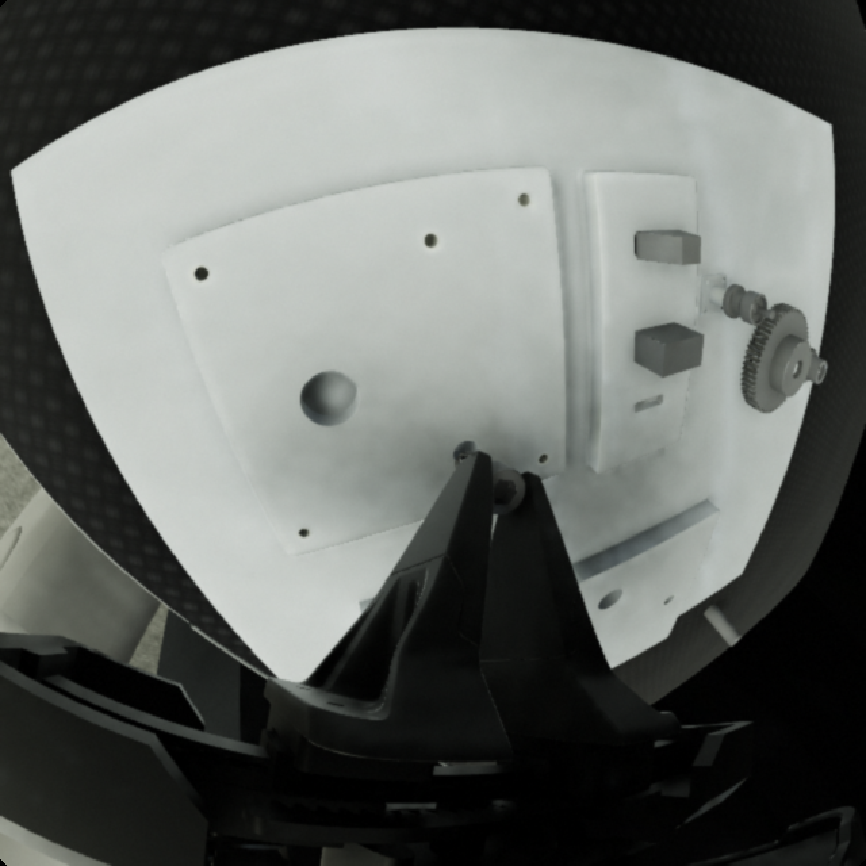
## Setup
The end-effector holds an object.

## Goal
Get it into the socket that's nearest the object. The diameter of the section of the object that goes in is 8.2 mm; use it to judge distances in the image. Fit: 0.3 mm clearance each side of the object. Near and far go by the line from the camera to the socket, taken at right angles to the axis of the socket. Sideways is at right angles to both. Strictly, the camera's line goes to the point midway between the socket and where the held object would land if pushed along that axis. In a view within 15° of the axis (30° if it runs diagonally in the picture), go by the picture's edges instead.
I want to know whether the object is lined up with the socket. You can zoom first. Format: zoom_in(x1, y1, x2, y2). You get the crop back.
zoom_in(410, 390, 550, 530)
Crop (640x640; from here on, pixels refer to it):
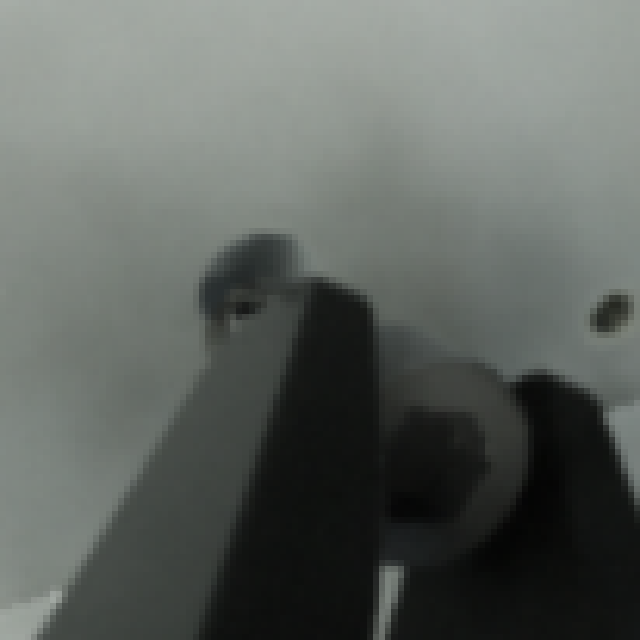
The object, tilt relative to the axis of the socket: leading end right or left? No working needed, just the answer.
left
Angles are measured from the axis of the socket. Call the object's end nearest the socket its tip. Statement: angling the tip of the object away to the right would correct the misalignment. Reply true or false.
true
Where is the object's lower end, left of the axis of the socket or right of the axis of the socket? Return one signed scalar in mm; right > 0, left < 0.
-2
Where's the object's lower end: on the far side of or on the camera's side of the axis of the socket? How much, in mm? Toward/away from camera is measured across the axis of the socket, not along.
camera's side, 2 mm
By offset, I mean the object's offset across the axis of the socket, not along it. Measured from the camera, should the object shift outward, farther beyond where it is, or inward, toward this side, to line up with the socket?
Outward
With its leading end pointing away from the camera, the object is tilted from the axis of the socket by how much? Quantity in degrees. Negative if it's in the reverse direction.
12.9
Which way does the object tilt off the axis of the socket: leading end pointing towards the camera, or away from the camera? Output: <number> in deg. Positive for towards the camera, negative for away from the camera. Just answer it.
-12.9
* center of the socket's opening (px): (259, 287)
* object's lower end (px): (260, 331)
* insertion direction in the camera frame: [-0.27, -0.47, 0.84]
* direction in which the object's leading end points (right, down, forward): [-0.28, -0.22, 0.94]
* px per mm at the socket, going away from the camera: 10.8
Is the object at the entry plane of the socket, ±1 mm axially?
no
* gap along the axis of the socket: 7 mm
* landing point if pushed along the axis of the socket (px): (228, 280)
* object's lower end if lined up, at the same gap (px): (292, 338)
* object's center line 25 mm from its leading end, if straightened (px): (399, 548)
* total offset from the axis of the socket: 3 mm
